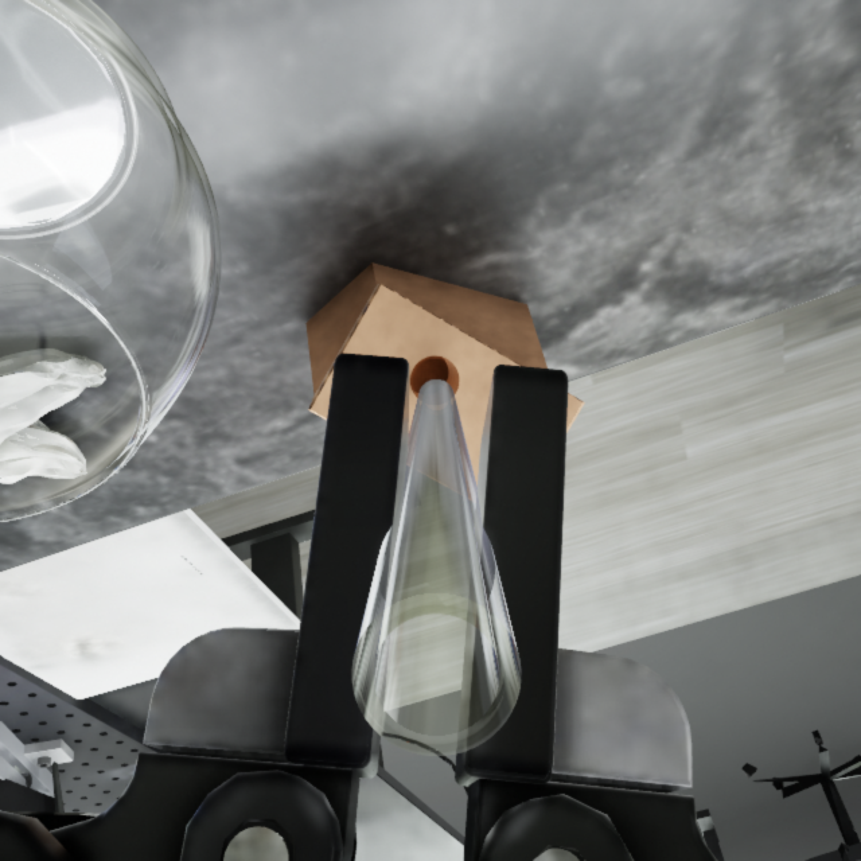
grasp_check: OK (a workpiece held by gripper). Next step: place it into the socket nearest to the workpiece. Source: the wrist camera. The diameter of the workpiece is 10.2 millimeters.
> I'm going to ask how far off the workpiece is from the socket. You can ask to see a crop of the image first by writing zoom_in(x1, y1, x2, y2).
zoom_in(380, 340, 520, 480)
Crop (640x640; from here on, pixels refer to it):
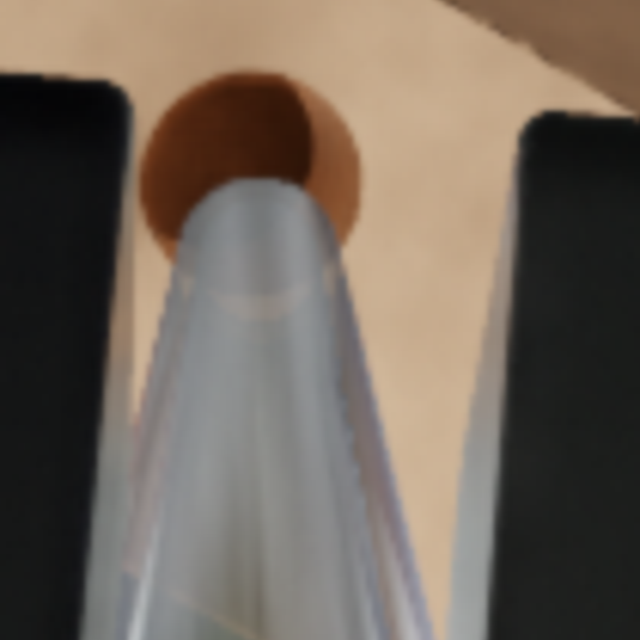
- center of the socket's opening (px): (251, 184)
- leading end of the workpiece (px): (258, 259)
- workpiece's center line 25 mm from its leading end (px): (258, 295)
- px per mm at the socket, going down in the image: 16.2
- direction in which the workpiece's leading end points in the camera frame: [0.01, -0.12, 0.99]
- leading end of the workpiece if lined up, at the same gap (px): (252, 184)
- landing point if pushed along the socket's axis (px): (257, 258)
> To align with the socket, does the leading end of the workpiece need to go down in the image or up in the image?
up
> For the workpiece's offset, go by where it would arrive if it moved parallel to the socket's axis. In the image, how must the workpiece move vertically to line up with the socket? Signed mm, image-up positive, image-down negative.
+4.6 mm
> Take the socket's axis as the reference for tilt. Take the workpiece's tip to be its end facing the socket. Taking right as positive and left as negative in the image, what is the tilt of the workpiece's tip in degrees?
5°
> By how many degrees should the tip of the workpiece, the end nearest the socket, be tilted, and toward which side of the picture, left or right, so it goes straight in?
5° to the left
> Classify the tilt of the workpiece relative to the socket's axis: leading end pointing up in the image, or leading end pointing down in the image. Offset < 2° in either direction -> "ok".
ok
